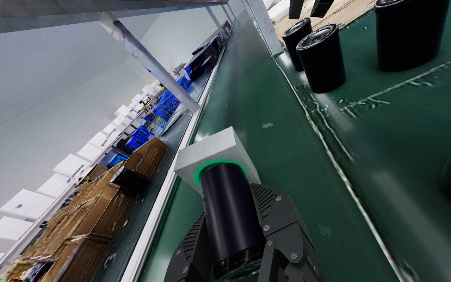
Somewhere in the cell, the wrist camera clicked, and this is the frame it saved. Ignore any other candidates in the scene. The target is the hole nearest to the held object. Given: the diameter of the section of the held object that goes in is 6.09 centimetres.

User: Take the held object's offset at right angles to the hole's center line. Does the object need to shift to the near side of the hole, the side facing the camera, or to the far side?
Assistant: far
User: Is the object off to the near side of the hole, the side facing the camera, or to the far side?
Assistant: near
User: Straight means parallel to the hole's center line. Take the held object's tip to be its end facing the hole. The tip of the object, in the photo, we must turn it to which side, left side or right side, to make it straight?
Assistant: right
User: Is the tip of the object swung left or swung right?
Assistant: It's swung left.
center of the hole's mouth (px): (220, 177)
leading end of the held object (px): (222, 178)
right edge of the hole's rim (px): (242, 176)
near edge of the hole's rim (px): (219, 162)
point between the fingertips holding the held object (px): (233, 203)
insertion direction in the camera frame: [-0.08, -0.61, 0.79]
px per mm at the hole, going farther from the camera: 0.4
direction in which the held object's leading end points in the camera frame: [-0.27, -0.61, 0.75]
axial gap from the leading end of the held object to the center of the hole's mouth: 7.5 mm
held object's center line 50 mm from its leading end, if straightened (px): (224, 215)
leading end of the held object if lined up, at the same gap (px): (220, 182)
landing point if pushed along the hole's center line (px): (221, 173)
